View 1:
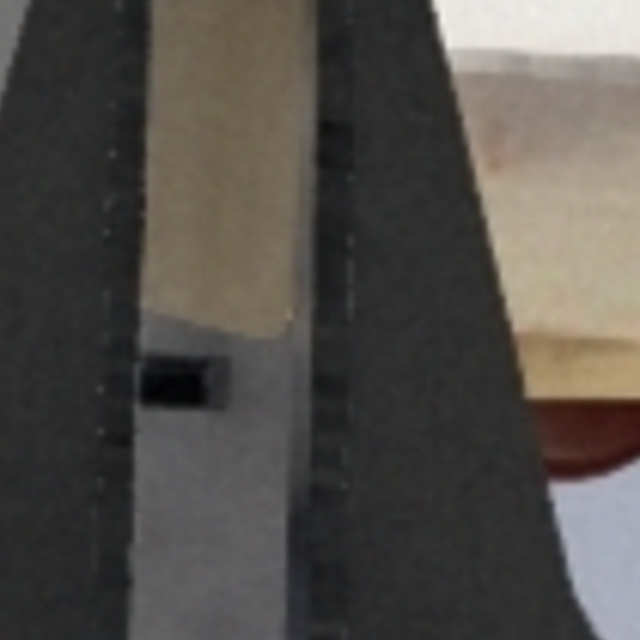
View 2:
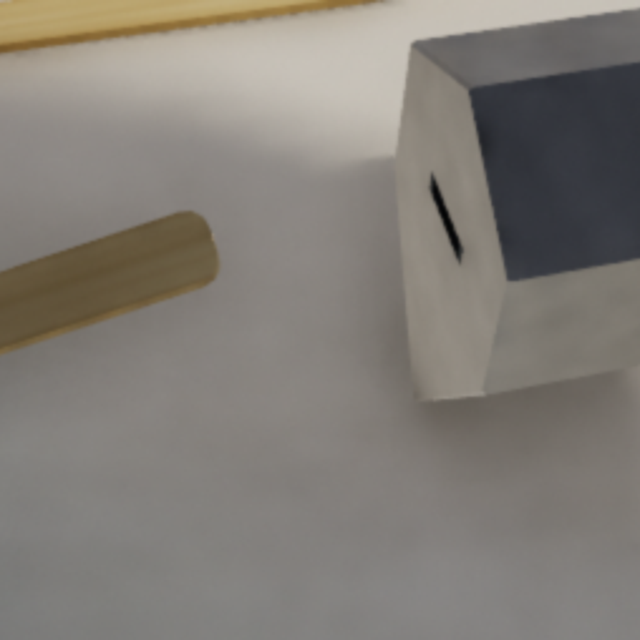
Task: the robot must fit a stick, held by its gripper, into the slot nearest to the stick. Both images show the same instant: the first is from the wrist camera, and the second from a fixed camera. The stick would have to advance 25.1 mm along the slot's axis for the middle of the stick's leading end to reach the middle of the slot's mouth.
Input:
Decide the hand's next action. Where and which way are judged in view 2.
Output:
Tilt the stick's tail end 9° toward the top of the picture and 11° to the near side, pivoting on its leading end. Turn it 14° counterclockwise, as seen from its tail end. Shift the stick 1.6 mm toward the bottom of the picture and 3.7 mm to the near side. Then slide it straight in.
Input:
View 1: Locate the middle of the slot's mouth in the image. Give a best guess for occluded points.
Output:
(117, 379)
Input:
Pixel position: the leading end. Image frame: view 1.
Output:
(197, 305)
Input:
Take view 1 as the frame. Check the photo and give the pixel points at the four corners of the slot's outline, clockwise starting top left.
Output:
(27, 352), (209, 360), (207, 406), (24, 398)
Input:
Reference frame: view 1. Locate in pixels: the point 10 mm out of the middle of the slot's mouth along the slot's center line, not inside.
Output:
(116, 366)
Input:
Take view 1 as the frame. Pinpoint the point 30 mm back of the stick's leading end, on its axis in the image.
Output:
(217, 46)
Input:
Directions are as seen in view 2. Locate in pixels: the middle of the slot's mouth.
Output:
(445, 218)
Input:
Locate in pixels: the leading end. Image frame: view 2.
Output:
(214, 241)
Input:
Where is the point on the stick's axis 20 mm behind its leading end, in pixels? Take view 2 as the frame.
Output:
(39, 300)
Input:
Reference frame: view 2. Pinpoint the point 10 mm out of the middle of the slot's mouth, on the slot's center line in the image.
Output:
(358, 232)
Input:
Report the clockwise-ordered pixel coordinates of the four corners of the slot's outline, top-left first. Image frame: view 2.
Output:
(434, 179), (459, 243), (457, 257), (432, 193)
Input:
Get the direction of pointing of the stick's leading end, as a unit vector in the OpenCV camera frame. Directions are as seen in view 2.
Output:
[0.95, -0.32, 0.01]
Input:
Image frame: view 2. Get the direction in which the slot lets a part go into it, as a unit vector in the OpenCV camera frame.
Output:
[0.96, -0.19, 0.22]
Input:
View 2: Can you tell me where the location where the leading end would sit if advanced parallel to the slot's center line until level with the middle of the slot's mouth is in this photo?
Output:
(434, 205)
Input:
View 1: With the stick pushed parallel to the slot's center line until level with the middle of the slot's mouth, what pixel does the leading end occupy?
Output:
(189, 345)
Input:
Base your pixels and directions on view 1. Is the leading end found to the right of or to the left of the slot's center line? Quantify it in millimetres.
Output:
right, 3.7 mm
